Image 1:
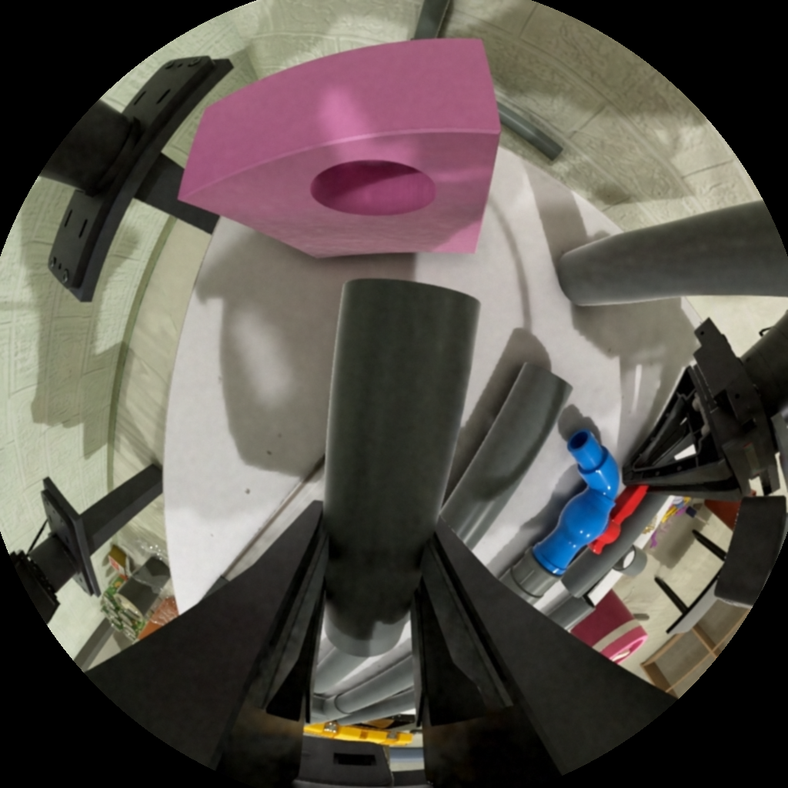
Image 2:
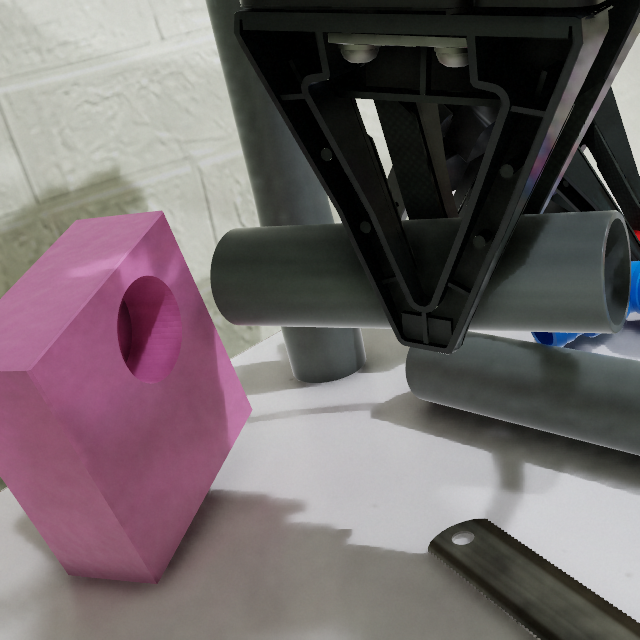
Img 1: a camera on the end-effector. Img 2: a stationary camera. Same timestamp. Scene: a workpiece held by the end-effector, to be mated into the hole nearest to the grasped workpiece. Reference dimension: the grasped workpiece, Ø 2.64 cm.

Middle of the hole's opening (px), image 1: [373, 192]
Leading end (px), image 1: [412, 293]
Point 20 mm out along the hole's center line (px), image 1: [369, 269]
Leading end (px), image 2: [239, 276]
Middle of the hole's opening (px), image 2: [151, 329]
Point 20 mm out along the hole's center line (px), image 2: [212, 326]
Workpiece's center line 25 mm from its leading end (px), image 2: [318, 275]
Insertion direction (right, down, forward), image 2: [-0.90, 0.04, 0.43]
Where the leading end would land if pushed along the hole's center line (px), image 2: [157, 282]
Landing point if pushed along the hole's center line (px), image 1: [415, 172]
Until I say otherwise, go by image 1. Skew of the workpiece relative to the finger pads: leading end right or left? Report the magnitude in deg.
1 deg right
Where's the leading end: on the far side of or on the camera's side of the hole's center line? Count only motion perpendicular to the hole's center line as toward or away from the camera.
Camera's side
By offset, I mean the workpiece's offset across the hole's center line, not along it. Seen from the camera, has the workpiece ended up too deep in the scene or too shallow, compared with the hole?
Too shallow
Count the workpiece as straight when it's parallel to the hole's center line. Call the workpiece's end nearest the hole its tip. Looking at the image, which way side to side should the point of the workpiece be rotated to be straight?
Left
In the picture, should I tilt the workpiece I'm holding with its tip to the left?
Yes
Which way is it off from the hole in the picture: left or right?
Right
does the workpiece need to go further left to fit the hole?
yes
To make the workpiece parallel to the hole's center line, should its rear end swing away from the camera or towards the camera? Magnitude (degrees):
1 deg towards
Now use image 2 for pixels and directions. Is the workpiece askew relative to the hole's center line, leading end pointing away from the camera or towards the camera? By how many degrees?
6 deg away
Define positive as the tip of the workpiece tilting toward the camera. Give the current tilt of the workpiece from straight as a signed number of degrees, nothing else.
-6
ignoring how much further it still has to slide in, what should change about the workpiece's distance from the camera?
make it closer
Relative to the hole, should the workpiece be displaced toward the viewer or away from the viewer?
Toward the viewer
